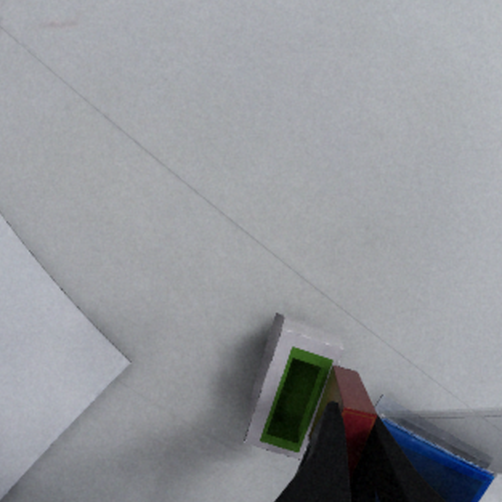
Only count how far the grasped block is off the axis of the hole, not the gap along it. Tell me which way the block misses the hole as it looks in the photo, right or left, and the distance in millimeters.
Right, 14.7 millimeters
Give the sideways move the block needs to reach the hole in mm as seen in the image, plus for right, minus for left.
-14.7 mm
